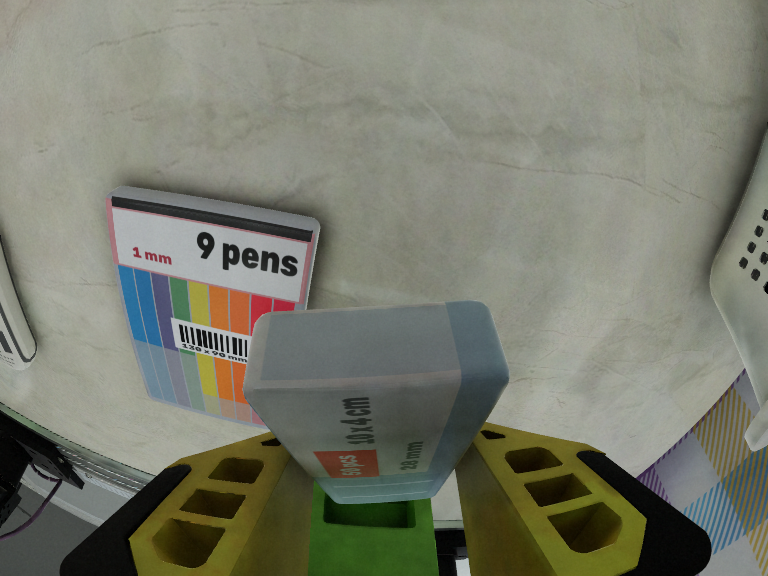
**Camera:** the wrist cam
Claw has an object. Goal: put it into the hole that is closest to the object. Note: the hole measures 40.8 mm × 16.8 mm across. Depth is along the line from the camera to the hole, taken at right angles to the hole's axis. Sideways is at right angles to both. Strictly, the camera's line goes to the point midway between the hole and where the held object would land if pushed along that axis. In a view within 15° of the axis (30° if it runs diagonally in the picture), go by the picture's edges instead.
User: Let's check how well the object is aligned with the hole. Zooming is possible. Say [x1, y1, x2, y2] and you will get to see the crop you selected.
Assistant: [260, 146, 690, 576]
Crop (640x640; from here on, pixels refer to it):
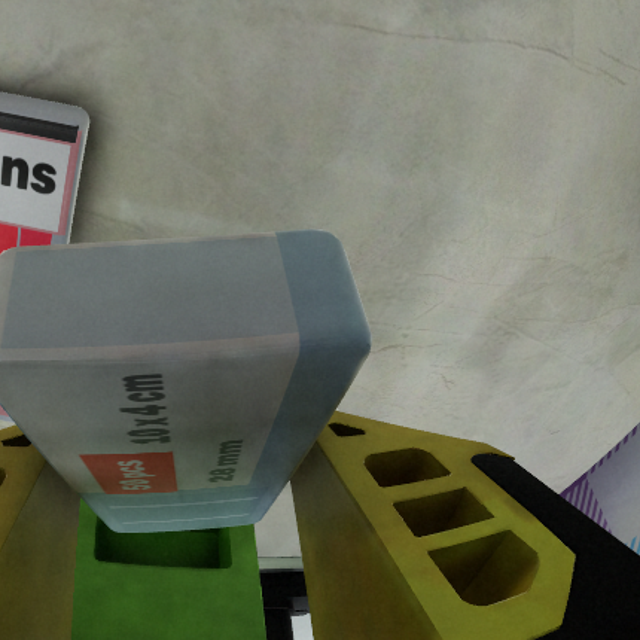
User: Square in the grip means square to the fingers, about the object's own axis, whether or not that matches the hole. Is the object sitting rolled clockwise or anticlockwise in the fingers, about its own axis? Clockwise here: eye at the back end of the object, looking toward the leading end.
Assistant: Anticlockwise
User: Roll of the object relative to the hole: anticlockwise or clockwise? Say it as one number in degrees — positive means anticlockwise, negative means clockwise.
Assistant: 4
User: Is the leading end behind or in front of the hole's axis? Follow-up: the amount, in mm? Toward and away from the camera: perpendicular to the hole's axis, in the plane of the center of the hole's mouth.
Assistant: 1.2 mm behind
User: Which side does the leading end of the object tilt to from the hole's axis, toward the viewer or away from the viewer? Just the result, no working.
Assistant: Away
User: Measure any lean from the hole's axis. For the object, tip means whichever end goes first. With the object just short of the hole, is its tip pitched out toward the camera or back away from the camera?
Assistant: Back away from the camera
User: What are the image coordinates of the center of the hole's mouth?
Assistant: (164, 541)
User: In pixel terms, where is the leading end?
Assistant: (185, 505)
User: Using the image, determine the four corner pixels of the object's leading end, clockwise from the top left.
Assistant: (114, 483), (251, 474), (257, 524), (115, 533)
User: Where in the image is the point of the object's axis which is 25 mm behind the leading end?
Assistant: (183, 484)
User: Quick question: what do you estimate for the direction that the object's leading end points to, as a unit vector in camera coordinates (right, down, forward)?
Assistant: [0.02, 0.69, 0.73]
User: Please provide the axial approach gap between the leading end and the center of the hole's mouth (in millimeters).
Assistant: 24.8
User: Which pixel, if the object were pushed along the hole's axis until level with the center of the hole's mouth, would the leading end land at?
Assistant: (164, 537)
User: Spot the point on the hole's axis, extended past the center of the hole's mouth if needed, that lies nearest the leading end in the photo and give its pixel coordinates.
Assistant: (184, 510)
